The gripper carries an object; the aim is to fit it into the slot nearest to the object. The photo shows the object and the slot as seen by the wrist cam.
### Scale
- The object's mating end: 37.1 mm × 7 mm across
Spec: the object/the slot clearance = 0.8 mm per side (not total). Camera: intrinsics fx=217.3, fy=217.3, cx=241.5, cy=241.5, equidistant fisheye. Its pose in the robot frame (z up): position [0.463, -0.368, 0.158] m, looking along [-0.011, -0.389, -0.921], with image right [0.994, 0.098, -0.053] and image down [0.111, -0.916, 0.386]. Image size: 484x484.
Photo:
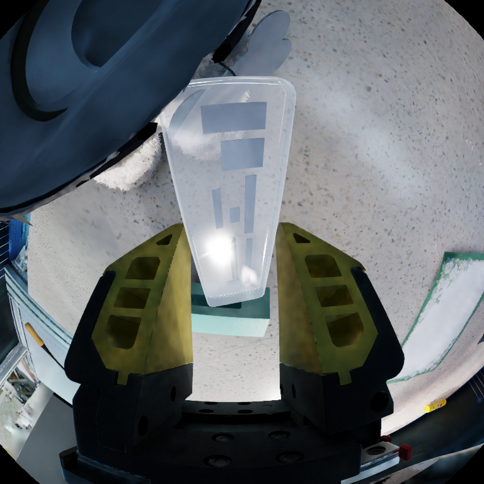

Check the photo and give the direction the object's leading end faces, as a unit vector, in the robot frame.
[0.06, -0.88, -0.46]
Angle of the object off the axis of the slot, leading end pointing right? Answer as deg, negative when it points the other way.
+1
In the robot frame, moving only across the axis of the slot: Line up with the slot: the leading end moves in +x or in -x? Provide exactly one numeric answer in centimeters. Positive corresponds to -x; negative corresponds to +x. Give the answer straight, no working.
+1.53
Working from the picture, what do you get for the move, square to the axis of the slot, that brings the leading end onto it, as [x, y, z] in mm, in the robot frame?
[-15.3, -0.7, -0.4]
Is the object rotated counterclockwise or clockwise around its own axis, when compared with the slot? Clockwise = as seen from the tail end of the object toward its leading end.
counterclockwise
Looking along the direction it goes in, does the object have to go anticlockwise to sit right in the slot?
No
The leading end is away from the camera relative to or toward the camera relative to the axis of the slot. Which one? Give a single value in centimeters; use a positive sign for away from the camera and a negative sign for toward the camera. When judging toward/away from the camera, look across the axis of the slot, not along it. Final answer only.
-0.39
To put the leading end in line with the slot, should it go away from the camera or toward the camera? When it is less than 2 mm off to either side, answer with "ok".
away
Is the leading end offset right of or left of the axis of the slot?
right
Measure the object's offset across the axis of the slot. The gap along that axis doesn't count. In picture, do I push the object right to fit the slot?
No
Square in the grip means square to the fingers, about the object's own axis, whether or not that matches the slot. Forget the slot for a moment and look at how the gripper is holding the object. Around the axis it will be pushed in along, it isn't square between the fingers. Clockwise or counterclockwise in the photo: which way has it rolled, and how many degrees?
counterclockwise, 11 degrees
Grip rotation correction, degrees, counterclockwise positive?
-11°
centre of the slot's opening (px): (214, 301)
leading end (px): (235, 298)
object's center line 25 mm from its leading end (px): (234, 280)
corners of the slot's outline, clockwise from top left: (188, 293), (242, 297), (241, 309), (186, 304)
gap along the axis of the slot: 0.81 cm
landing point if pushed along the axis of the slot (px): (236, 303)
